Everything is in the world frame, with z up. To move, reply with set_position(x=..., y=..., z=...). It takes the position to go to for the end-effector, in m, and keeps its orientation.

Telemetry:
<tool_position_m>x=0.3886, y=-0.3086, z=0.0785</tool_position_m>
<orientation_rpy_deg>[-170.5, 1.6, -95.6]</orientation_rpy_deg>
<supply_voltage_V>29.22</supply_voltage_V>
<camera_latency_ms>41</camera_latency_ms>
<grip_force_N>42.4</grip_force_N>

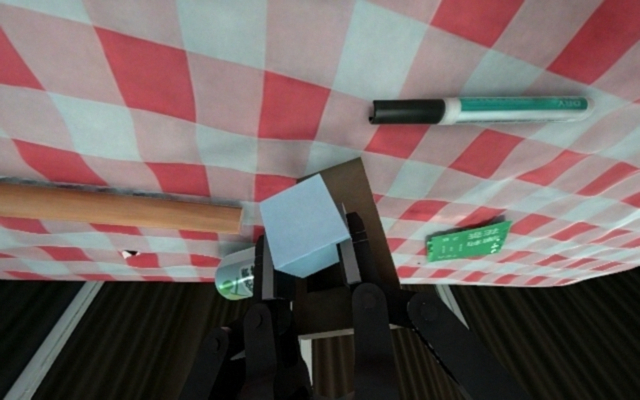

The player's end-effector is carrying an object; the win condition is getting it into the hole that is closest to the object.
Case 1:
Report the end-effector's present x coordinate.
0.3886
